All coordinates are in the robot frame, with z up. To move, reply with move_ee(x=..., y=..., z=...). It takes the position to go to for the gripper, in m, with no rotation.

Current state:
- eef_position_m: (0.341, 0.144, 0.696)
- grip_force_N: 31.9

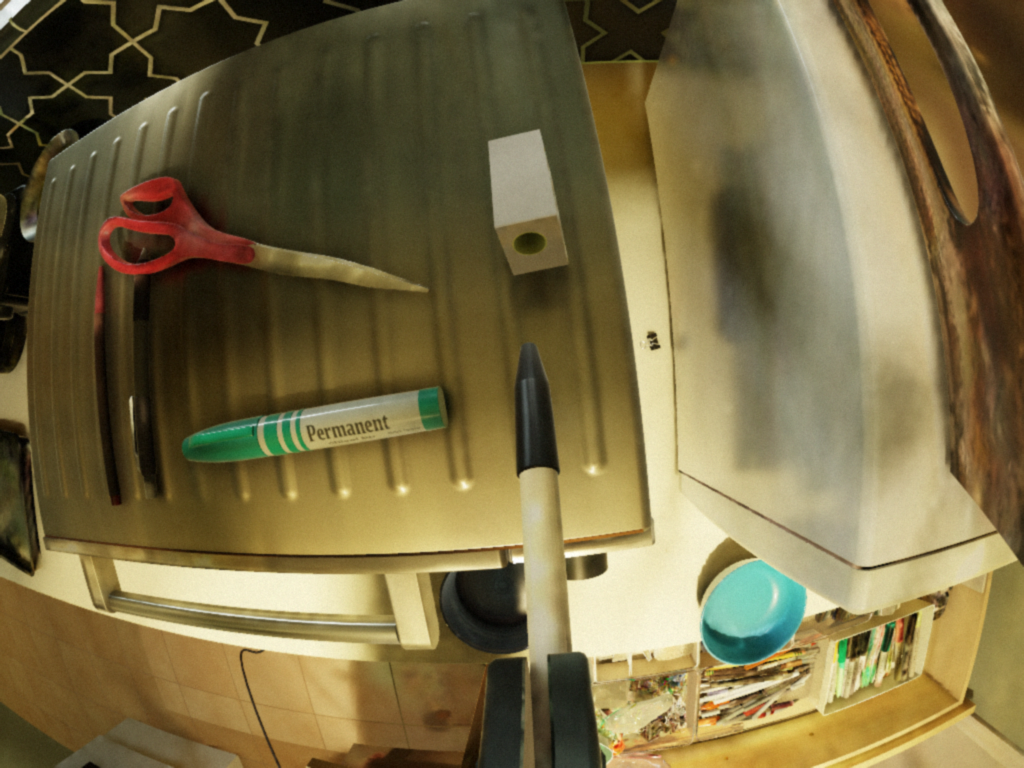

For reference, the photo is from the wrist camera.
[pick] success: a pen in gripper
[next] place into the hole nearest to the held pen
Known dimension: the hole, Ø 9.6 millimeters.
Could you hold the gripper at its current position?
move_ee(x=0.341, y=0.144, z=0.696)
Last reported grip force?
31.9 N
